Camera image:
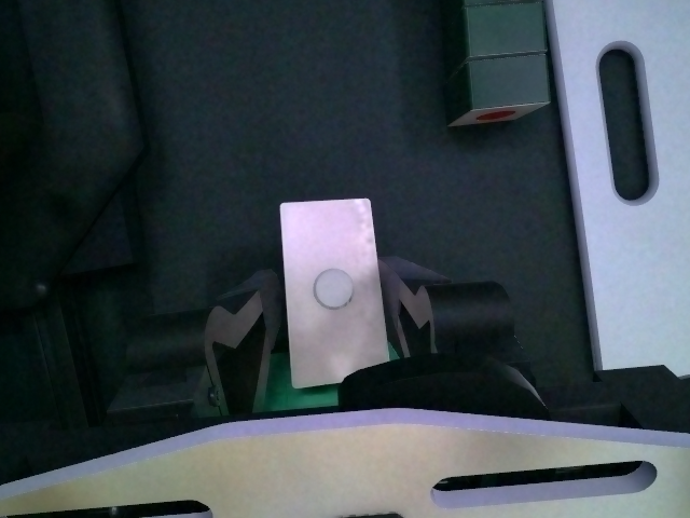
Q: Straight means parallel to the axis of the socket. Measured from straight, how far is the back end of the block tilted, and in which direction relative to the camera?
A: 12°, away from the camera
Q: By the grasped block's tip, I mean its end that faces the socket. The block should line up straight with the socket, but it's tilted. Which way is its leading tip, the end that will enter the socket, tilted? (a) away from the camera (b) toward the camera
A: b
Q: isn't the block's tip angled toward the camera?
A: yes
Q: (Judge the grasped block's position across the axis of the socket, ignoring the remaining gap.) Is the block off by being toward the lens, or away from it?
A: Away from the lens, 2.8 mm.
